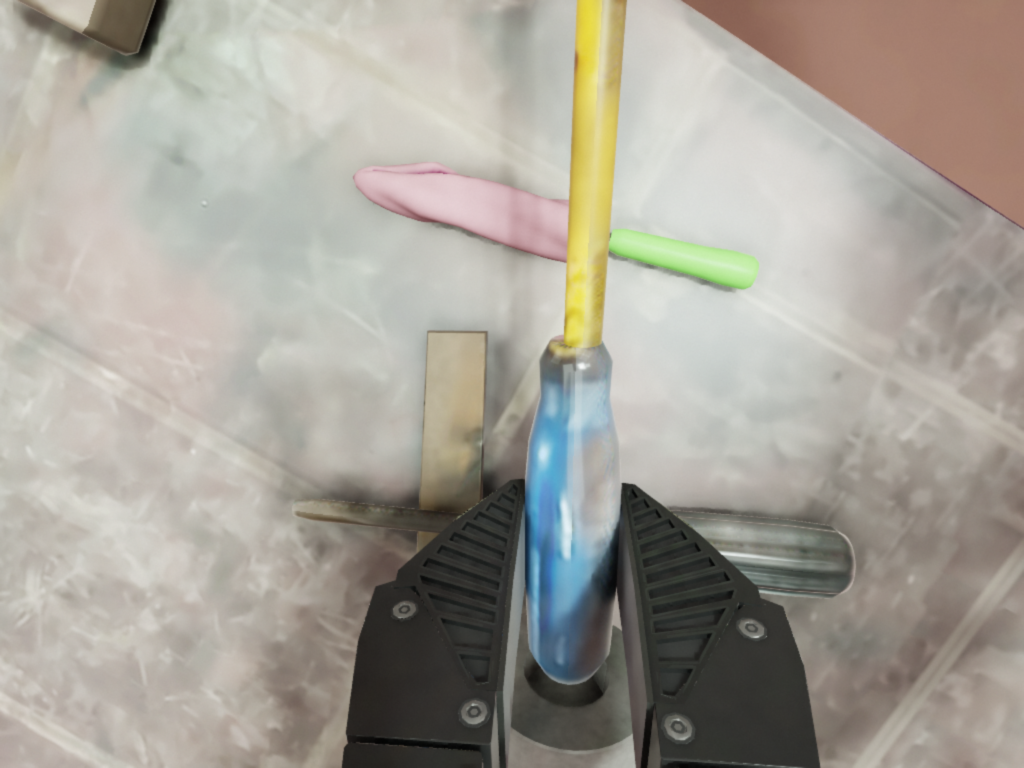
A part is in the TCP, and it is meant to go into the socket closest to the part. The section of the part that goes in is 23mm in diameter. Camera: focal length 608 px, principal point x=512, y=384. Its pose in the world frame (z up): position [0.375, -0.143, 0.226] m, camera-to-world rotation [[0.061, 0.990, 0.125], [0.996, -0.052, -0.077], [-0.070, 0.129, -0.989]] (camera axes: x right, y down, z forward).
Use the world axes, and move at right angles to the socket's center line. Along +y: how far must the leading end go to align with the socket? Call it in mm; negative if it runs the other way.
0.1

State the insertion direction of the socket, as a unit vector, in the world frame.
[0.96, -0.14, -0.24]

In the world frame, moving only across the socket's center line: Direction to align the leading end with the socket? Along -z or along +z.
-z

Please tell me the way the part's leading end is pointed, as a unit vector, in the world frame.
[0.97, -0.07, -0.24]

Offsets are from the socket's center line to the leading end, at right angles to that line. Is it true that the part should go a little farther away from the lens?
Yes

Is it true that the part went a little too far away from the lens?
No

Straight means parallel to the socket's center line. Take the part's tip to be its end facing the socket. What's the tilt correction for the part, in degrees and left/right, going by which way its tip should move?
4° left
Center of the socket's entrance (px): x=566, y=670
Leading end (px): x=568, y=665
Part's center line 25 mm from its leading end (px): x=570, y=595
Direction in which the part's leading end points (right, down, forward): [0.01, 0.93, 0.36]
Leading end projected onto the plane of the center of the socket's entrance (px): x=566, y=678
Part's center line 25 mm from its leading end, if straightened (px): x=577, y=596
